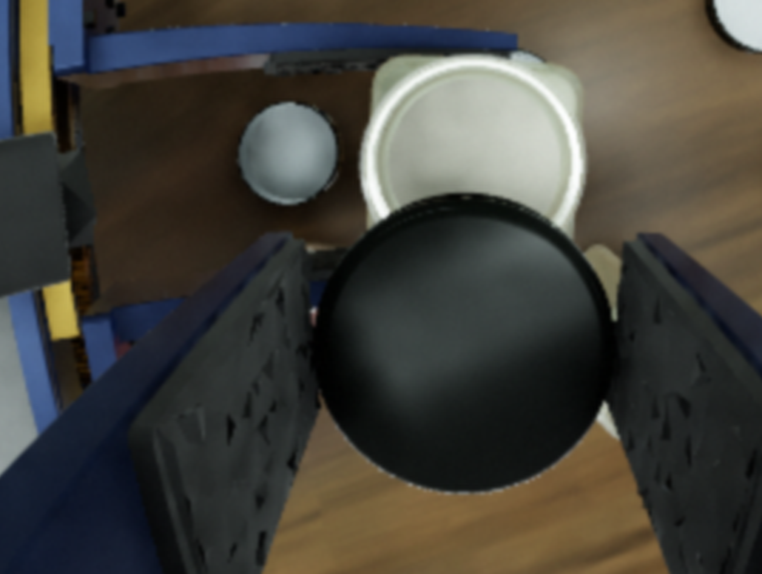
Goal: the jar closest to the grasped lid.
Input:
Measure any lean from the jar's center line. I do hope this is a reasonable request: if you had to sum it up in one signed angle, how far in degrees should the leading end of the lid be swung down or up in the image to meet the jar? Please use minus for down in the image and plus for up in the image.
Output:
+5.1°

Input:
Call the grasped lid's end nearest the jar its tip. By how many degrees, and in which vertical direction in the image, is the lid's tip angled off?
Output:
5.1° down

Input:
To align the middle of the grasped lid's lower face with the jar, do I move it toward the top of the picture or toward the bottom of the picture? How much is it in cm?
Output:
2.37 cm up

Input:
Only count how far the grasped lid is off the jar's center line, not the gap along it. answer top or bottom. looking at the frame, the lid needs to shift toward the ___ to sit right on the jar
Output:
top

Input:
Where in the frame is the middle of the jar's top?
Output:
[473, 166]

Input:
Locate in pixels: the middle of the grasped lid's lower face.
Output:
[464, 335]

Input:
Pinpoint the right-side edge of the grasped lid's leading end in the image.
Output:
[605, 334]

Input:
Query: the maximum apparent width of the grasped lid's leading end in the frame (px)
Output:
280

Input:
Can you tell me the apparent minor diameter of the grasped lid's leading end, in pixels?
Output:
272

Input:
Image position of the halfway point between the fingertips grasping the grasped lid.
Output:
[464, 325]

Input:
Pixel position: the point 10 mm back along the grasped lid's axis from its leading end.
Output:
[464, 350]

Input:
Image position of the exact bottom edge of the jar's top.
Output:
[474, 275]

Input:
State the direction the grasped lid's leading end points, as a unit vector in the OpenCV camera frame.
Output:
[-0.03, -0.30, 0.95]

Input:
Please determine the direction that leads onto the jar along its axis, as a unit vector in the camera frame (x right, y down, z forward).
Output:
[-0.02, -0.38, 0.92]

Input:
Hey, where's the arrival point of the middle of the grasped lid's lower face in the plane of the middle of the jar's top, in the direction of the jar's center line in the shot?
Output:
[466, 308]
